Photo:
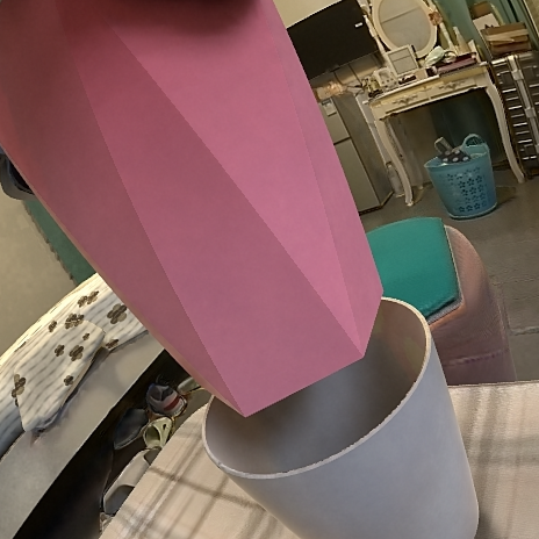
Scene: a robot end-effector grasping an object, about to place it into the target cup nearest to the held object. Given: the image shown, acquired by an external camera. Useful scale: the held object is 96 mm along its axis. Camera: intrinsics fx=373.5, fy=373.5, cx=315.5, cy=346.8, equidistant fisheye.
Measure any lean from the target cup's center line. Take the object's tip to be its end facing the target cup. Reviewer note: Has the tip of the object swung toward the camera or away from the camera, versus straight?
The tip has swung 1.5° toward the camera.
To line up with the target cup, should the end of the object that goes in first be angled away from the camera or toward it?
away
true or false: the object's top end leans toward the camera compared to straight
false
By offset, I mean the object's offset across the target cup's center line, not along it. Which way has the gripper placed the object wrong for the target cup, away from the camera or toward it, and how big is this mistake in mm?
Toward the camera, 3.8 mm.
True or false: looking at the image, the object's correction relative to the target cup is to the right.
False
